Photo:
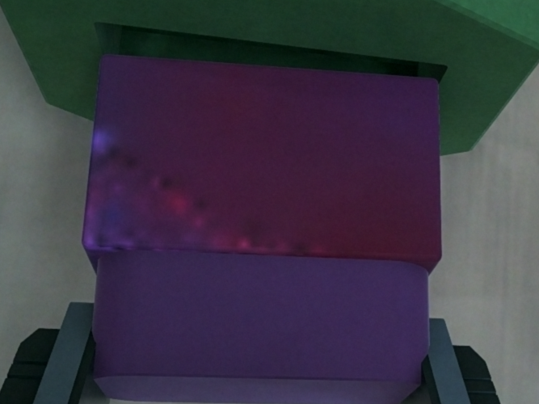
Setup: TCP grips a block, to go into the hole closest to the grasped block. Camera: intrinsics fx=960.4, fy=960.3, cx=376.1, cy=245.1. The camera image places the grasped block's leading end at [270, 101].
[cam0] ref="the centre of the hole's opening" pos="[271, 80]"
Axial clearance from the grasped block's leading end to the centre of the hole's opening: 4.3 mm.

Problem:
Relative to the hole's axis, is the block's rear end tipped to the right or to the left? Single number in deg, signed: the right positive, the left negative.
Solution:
+3
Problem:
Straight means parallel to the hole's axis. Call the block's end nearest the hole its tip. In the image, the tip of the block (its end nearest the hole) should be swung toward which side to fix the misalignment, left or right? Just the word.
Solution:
right
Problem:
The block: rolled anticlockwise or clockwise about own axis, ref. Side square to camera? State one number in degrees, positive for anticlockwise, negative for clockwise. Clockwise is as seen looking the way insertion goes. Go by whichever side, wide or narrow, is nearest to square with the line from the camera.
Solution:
-2
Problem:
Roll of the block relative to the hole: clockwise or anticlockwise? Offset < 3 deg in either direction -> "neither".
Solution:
neither
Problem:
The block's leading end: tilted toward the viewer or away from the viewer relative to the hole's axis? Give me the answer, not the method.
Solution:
away
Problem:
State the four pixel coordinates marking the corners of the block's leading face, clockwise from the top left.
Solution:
[100, 51], [439, 74], [409, 142], [118, 125]
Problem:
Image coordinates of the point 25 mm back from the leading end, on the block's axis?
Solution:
[266, 220]
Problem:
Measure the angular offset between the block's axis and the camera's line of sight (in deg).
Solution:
64
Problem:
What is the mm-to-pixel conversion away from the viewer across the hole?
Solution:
2.0
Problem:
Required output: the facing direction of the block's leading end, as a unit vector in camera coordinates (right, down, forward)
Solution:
[0.00, -0.95, 0.31]
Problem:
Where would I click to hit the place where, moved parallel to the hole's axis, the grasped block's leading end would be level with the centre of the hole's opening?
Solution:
[272, 81]
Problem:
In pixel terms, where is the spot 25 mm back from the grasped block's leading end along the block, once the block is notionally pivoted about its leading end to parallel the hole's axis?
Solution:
[258, 222]
